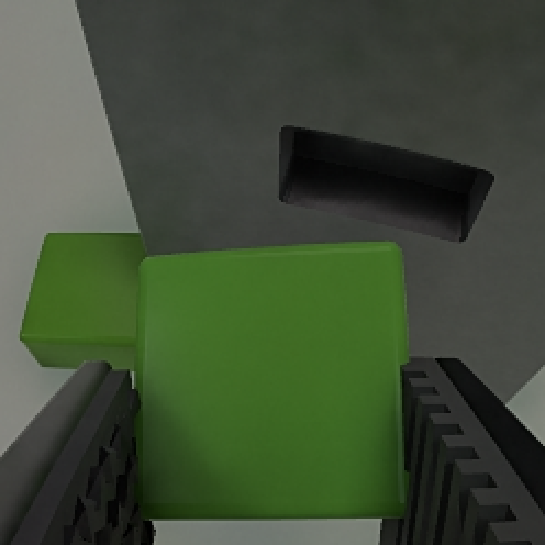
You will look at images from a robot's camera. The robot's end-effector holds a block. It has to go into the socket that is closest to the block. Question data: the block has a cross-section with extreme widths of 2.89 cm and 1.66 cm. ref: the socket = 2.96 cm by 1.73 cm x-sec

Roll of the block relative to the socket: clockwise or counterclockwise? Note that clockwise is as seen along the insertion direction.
Counterclockwise
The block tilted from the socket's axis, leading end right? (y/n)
No
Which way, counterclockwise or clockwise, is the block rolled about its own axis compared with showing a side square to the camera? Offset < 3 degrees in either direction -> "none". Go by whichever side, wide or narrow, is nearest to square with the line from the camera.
Counterclockwise
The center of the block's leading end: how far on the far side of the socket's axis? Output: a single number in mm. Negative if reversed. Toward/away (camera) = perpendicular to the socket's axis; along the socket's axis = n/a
-5.5
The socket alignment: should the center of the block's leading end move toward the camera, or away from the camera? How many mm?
Away, 5.5 mm
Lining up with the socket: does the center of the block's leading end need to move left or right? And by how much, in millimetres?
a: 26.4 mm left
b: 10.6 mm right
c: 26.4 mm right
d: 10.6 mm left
b
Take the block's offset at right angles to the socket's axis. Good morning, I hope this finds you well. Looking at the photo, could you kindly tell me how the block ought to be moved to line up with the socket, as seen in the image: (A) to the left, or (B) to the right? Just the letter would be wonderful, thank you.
B
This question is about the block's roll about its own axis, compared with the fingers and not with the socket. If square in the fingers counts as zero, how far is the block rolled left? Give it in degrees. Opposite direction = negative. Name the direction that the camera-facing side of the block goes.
8
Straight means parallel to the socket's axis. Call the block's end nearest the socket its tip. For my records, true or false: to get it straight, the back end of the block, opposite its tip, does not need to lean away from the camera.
True
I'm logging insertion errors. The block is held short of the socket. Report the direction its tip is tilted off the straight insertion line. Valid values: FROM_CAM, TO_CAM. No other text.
TO_CAM
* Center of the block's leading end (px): (275, 270)
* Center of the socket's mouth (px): (380, 186)
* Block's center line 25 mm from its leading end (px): (278, 484)
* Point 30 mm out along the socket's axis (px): (341, 372)
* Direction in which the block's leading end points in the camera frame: [-0.01, -0.99, 0.11]
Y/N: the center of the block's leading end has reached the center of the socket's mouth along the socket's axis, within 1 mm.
No
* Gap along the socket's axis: 21.7 mm
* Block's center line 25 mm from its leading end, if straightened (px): (219, 471)
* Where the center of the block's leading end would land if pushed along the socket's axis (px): (312, 143)
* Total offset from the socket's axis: 11.9 mm
